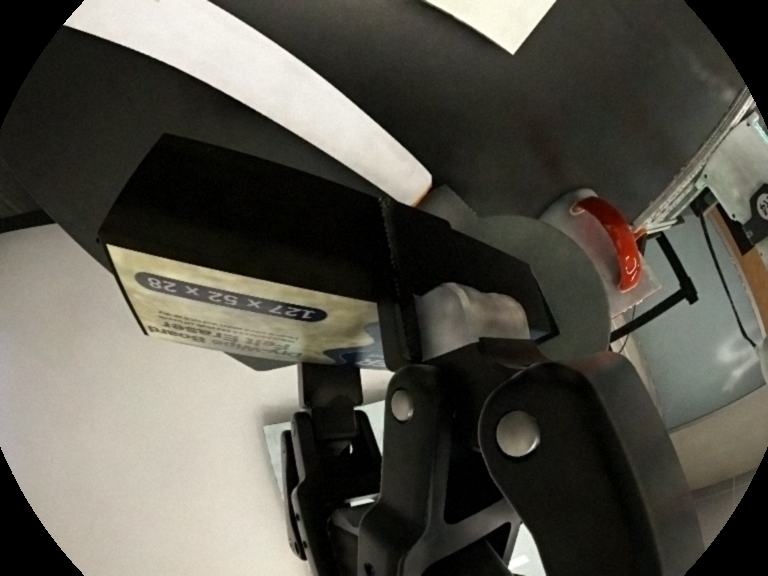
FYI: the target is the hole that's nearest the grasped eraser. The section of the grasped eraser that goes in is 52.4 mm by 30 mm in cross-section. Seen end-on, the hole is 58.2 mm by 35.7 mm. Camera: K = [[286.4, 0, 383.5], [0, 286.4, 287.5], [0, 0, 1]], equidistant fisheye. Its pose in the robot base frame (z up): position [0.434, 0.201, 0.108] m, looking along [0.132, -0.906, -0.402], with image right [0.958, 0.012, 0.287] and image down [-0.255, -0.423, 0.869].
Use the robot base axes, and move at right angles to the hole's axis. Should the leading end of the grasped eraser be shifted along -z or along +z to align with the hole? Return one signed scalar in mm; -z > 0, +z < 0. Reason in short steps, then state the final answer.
Move right ≈ -2.7 mm, along [0.75, 0.56, 0.35]
Move toward the bottom of the picture ≈ -0.3 mm, along [-0.28, -0.21, 0.94]
z: -2.7 × 0.35 + -0.3 × 0.94 = -1.2 mm
=> 1.2

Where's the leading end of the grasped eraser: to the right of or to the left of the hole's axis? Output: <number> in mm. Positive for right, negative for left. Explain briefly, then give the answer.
Leading end at (491, 323), hole at (492, 325)
Gap along the axis ≈ 14.2 mm
Pushed straight in, it lands at (498, 325)
Its miss has a component of 5.5 px right
Scale that way ≈ 2.01 px/mm
Offset = 5.5 / 2.01 = 2.7 mm
=> 2.7

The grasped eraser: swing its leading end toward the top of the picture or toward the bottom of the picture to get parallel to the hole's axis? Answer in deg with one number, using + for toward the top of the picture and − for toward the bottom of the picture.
5

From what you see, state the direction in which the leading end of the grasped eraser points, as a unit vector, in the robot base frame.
[0.83, -0.52, 0.22]

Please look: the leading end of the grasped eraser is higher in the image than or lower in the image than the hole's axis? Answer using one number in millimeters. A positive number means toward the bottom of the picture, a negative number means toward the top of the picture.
0.3

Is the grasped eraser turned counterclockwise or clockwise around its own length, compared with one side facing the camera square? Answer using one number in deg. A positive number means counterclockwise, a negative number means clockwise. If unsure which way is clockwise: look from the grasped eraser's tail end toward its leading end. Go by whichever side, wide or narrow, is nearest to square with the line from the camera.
32

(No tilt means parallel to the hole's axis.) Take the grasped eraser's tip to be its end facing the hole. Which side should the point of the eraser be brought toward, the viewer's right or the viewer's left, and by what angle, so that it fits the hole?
The viewer's left, 24°

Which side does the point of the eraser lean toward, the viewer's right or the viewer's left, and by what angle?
The viewer's right, 24°

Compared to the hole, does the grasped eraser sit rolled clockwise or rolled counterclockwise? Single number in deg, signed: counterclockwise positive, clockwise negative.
-4

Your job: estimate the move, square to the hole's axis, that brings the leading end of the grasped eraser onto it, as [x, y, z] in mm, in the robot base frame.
[-2.0, -1.5, -1.2]
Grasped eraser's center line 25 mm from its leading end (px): (451, 315)
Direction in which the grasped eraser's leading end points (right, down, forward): [0.85, 0.20, 0.49]
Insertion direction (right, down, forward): [0.56, 0.19, 0.81]
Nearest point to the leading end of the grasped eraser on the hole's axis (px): (485, 323)
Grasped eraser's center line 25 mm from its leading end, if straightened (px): (476, 318)
